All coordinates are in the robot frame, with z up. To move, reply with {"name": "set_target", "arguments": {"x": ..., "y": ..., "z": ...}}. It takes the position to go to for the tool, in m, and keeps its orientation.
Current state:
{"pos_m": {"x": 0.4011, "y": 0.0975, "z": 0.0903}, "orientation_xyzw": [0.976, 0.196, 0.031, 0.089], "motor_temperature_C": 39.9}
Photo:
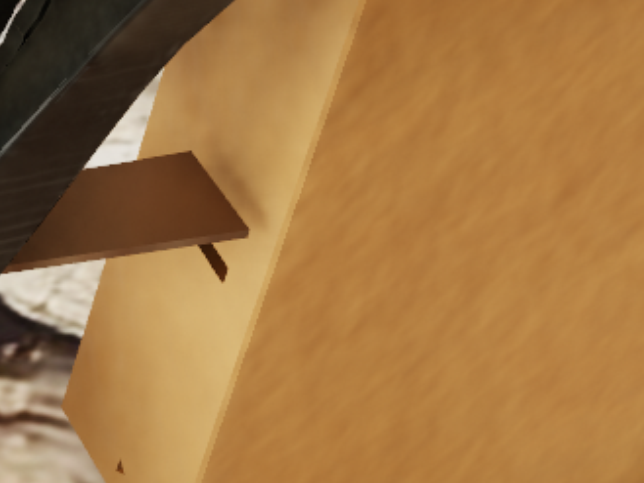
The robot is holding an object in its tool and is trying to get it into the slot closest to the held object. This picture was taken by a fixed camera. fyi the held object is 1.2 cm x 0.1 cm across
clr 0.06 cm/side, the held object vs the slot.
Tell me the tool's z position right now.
0.0903 m
